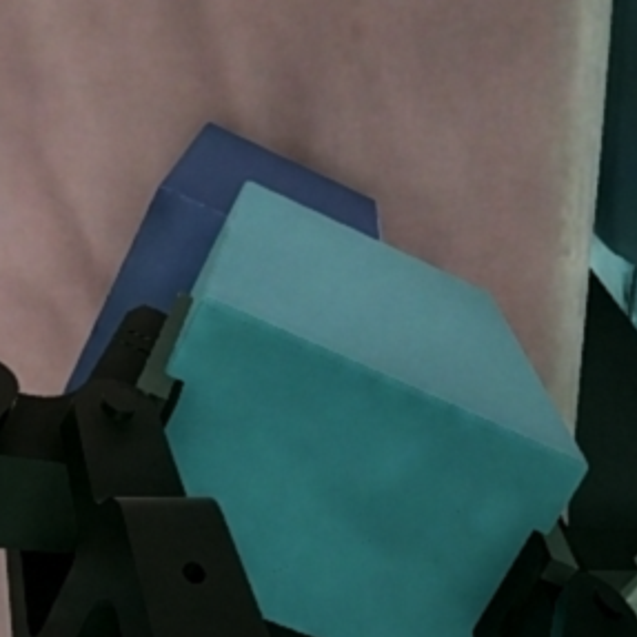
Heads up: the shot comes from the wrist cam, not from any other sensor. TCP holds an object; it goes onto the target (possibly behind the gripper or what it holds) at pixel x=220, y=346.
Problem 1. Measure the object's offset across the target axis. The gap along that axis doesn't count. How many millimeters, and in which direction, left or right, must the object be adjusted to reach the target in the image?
24.1 mm, left
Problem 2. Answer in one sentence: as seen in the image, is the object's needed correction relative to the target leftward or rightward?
Its needed correction is leftward.
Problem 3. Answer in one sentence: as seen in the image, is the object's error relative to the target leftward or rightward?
Its error is rightward.
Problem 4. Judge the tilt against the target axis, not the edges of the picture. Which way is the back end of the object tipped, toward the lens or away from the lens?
Toward the lens
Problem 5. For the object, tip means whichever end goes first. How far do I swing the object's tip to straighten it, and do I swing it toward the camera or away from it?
4°, toward the camera
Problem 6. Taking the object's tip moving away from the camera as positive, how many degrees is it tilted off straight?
4°
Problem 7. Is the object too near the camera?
Yes
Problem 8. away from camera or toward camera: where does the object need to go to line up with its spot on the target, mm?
away from camera, 7.5 mm
